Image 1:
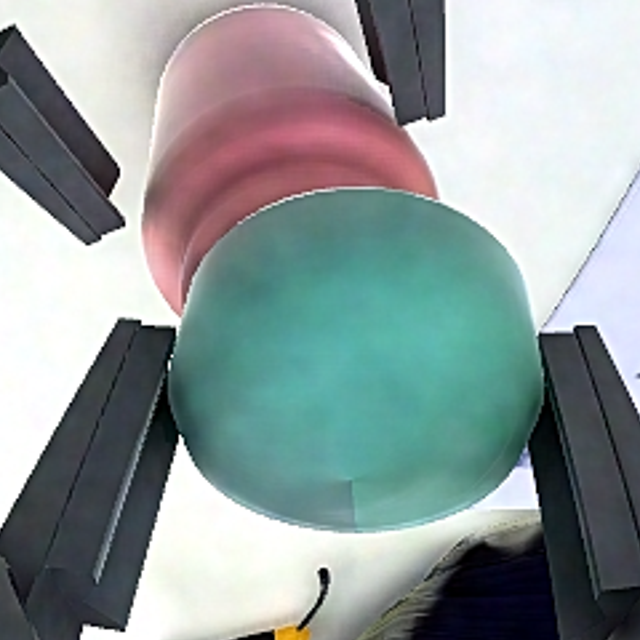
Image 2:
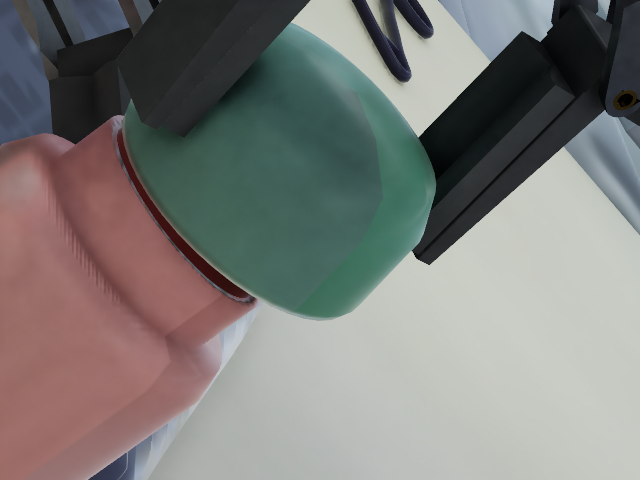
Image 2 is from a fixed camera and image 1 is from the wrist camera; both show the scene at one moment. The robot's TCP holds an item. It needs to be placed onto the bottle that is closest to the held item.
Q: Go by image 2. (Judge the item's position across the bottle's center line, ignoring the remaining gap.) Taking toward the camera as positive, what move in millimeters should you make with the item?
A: 6.3 mm
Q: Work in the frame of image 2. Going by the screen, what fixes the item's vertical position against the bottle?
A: Bring it higher
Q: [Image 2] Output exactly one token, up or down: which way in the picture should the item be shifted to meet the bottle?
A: up
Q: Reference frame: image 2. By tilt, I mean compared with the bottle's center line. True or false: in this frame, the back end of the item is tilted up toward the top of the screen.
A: True
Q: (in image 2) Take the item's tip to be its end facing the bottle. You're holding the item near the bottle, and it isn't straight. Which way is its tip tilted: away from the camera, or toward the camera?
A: away
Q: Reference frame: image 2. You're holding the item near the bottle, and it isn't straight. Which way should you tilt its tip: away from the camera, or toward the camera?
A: toward
